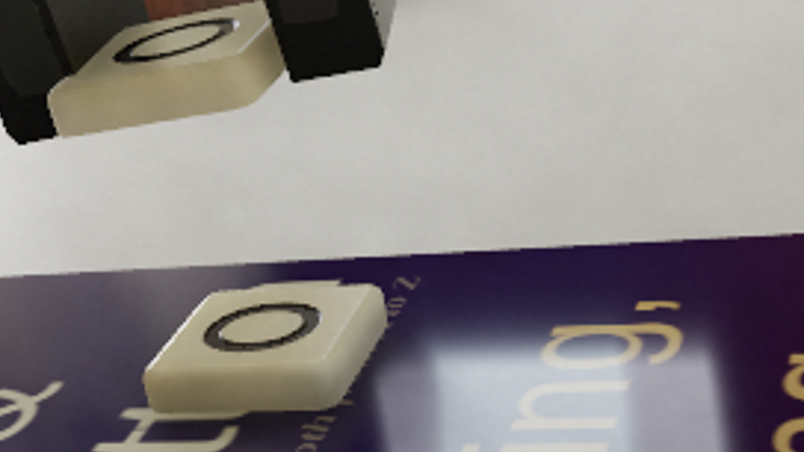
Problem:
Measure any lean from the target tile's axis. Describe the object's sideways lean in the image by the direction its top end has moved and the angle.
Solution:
Left, 4°
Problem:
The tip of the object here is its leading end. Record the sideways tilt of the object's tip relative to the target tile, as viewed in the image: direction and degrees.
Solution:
Right, 4°
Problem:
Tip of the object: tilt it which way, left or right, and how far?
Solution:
4° to the left
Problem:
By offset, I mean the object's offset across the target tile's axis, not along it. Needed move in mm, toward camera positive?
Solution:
-2.6 mm
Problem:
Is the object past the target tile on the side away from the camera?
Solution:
No
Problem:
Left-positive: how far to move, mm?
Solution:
-1.8 mm
